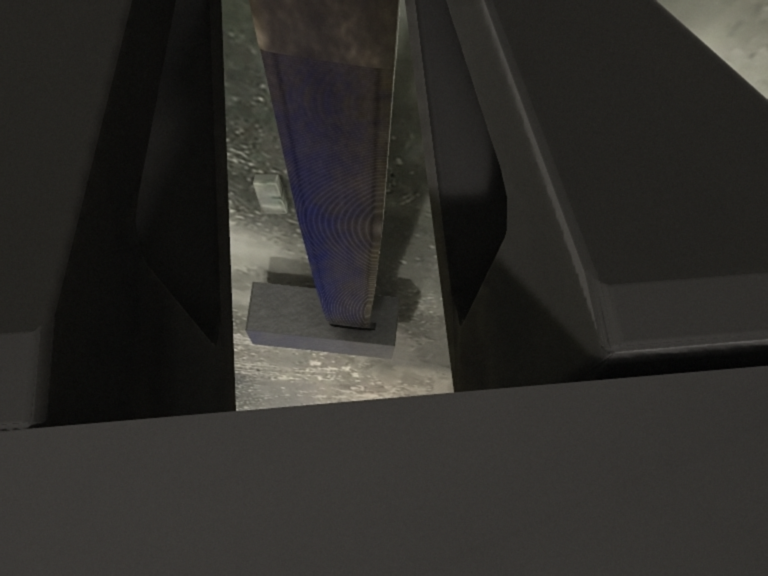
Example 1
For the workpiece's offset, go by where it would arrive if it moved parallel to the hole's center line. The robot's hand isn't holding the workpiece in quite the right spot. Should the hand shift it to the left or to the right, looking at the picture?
It should shift it to the right.
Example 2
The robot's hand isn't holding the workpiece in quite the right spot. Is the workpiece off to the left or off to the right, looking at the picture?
It's off to the left.
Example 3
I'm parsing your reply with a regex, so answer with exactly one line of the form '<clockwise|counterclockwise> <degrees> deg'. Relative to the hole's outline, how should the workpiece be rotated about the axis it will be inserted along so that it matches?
counterclockwise 3 deg
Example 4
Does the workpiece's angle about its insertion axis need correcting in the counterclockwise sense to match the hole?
Yes.
